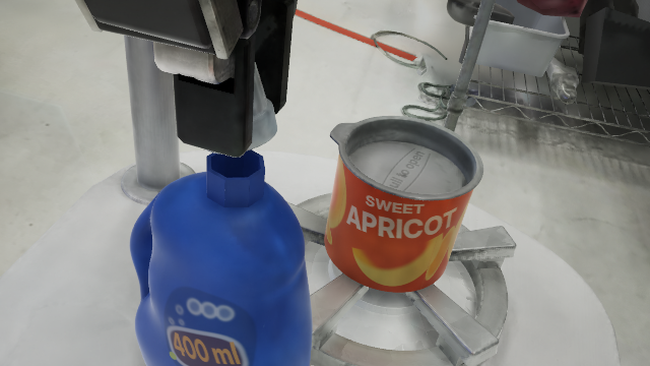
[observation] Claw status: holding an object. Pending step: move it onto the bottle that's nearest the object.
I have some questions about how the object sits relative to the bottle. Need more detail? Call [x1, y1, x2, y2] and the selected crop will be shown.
[180, 100, 290, 210]
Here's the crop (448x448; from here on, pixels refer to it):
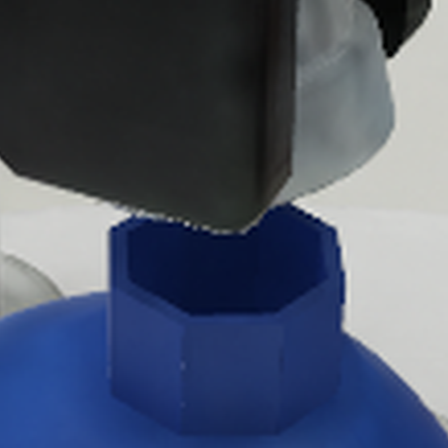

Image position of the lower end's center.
(243, 148)

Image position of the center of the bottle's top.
(227, 254)

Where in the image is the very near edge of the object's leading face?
(233, 220)

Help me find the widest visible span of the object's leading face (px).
316 px

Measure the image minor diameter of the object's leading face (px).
129 px

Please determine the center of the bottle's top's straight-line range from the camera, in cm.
19.5 cm

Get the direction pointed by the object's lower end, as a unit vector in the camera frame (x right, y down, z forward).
[0.15, 0.85, 0.50]

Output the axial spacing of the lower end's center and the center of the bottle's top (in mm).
8.3 mm

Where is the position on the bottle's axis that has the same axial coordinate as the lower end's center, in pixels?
(231, 167)

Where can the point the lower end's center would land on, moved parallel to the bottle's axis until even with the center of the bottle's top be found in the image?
(238, 235)

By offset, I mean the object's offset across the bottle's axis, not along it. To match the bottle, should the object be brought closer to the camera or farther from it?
Closer

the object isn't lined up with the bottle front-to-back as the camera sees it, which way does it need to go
forward, toward the camera

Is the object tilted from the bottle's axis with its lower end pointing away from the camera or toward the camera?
Toward

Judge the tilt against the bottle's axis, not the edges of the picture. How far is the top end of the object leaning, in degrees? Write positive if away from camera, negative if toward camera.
+8.1°
